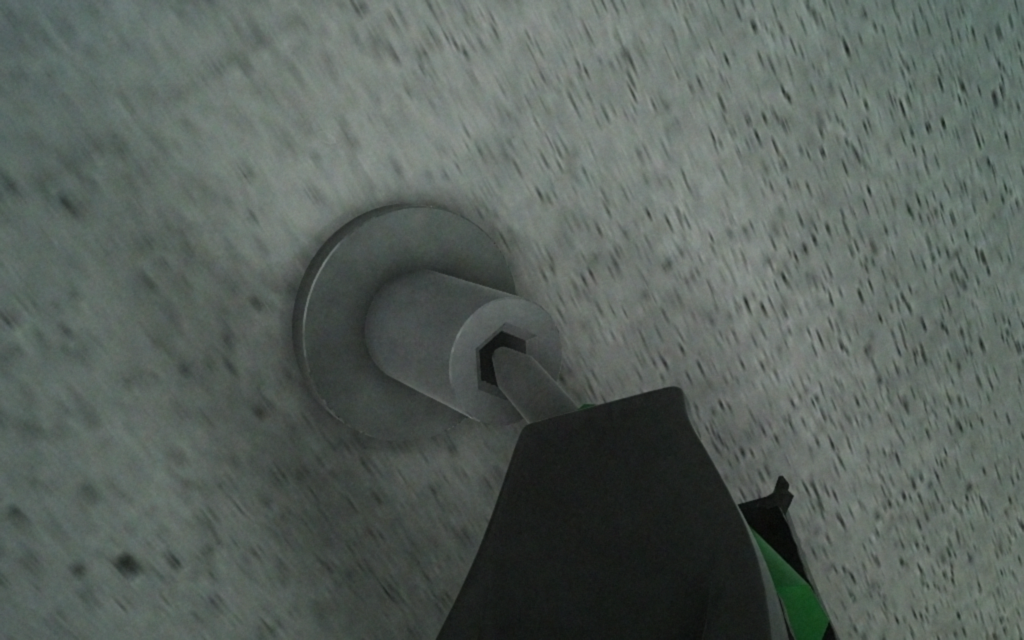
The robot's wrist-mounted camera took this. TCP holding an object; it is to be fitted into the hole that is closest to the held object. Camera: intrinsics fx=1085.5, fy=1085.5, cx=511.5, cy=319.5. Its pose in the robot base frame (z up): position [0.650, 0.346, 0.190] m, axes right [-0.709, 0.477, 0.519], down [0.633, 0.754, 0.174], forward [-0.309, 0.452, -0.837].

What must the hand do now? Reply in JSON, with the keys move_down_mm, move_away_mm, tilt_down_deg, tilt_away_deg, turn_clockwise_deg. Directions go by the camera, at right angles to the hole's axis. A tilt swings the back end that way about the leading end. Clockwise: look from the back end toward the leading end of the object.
{"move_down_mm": 0.7, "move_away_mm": 6.0, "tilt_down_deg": -15, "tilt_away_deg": 2, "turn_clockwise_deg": 0}
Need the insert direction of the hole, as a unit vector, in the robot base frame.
[0.00, 0.00, -1.00]
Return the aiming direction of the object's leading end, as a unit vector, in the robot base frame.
[-0.24, -0.11, -0.97]
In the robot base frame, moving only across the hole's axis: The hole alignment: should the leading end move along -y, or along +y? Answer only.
+y
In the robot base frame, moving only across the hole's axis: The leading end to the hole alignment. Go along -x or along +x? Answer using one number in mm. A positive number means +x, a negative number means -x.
-2.5
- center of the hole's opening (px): (508, 362)
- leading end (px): (500, 354)
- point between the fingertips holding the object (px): (679, 458)
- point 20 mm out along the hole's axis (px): (576, 389)
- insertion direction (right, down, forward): [-0.52, -0.17, 0.84]
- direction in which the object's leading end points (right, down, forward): [-0.38, -0.40, 0.83]
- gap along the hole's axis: 6.1 mm
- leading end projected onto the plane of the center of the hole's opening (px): (481, 347)
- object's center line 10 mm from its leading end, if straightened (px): (534, 368)
